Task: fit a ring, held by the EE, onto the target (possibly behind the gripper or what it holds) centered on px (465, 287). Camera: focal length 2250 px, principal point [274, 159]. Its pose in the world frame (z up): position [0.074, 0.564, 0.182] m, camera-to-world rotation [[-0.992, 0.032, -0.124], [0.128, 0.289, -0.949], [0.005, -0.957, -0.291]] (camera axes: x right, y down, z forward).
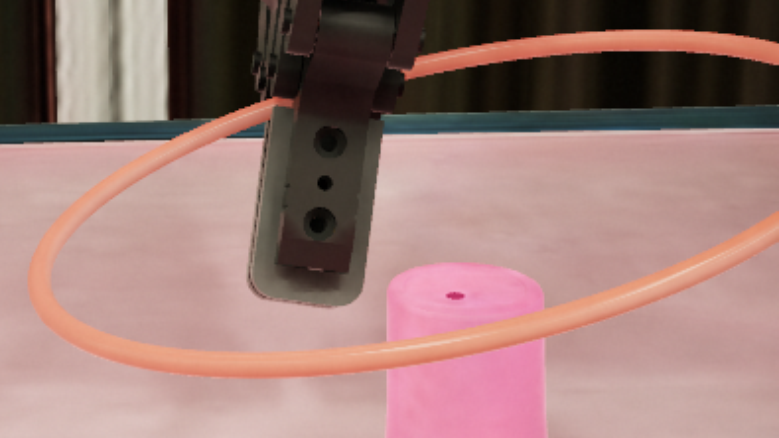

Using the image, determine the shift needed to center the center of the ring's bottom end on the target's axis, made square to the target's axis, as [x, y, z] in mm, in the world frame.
[-6.6, -8.2, 0.0]
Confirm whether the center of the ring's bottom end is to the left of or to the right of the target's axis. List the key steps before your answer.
Leading end at [441, 191], target at [465, 287]
Gap along the axis ≈ 20.9 mm
Pushed straight on, it lands at [437, 305]
Its miss has a component of 26.8 px to the left
Scale that way ≈ 5.69 px/mm
Offset = 26.8 / 5.69 = 4.7 mm
Answer: Left
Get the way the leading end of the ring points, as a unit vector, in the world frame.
[-0.23, 0.01, -0.97]
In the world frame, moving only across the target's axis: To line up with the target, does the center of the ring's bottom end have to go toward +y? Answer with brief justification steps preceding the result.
Move to the right ≈ 4.7 mm, along [-0.98, 0.21, 0.00]
Move further from the camera ≈ 9.4 mm, along [-0.21, -0.98, 0.00]
y: 4.7 × 0.21 + 9.4 × -0.98 = -8.2 mm
Answer: No
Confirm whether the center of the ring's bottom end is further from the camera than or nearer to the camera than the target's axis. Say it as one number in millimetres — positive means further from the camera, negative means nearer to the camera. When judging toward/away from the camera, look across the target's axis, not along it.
-9.4
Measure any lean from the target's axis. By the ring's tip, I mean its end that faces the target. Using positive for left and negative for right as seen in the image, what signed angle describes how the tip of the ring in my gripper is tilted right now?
-13°
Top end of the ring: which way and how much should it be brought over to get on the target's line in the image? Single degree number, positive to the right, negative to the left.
13°
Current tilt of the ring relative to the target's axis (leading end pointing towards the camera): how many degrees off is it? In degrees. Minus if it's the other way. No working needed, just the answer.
-2
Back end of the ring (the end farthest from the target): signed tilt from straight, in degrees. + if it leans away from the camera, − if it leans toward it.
-2°
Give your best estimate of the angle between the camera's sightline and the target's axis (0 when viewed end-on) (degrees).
70
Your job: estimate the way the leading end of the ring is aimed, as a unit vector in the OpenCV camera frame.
[0.23, 0.93, 0.30]
